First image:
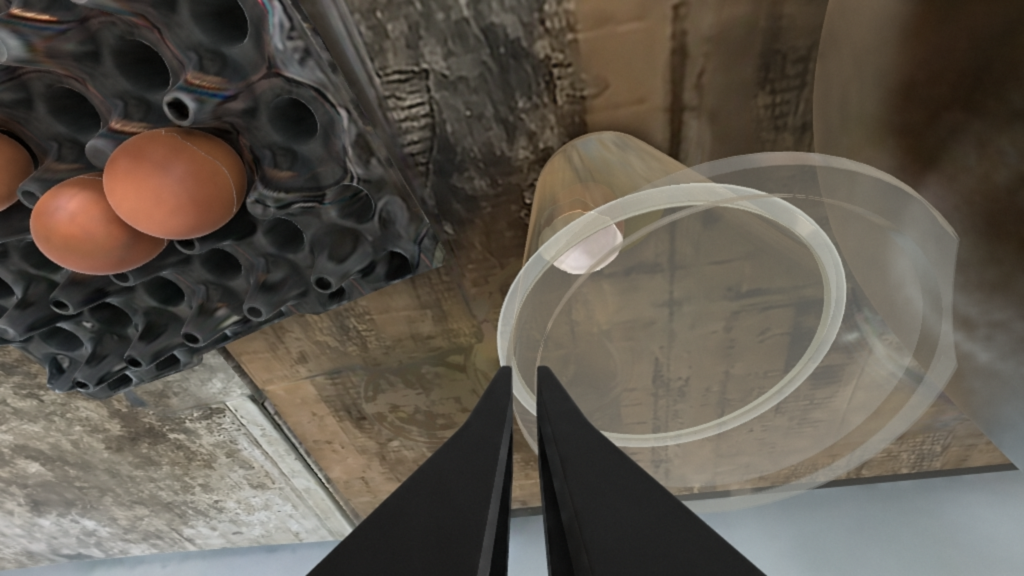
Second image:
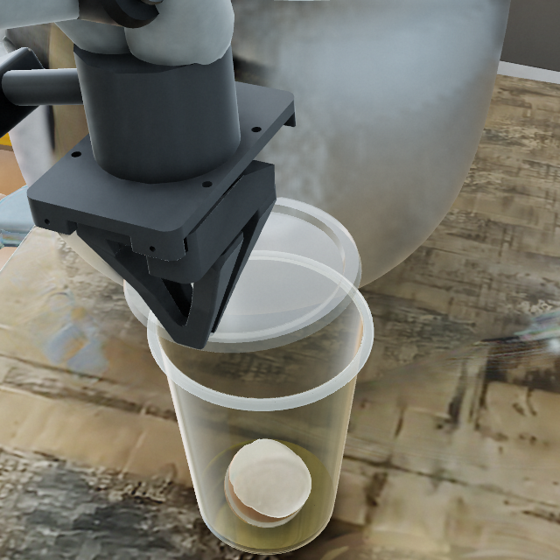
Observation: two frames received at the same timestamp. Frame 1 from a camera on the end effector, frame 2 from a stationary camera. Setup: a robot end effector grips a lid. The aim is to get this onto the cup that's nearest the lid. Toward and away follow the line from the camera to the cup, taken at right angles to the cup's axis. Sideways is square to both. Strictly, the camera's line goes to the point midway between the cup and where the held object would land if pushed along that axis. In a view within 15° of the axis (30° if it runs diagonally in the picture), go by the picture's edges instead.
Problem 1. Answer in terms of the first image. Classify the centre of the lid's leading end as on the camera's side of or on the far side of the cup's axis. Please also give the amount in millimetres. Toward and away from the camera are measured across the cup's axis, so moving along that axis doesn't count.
Camera's side, 8.5 mm
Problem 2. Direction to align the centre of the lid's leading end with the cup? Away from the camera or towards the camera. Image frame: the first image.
Away
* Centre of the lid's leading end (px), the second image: [242, 271]
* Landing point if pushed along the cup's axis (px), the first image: [690, 316]
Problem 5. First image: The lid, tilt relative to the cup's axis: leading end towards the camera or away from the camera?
Away
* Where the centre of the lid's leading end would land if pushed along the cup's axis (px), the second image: [242, 306]
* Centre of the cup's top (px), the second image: [260, 321]
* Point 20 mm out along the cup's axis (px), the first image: [684, 395]
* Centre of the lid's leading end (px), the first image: [718, 369]
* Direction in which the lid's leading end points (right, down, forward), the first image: [0.01, -0.50, 0.87]
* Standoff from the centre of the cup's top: 22.4 mm
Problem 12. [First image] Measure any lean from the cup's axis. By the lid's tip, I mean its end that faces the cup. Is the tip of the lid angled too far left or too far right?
Too far left
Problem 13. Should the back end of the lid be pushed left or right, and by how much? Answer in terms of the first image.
Left, 2.1°
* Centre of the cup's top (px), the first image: [664, 347]
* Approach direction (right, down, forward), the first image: [0.01, -0.57, 0.82]
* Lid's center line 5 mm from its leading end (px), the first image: [726, 382]
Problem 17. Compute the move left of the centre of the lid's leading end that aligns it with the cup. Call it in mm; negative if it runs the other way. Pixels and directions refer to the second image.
-9.0
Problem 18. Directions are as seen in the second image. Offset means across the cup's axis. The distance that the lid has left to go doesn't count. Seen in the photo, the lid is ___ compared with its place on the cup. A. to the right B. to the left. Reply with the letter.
B
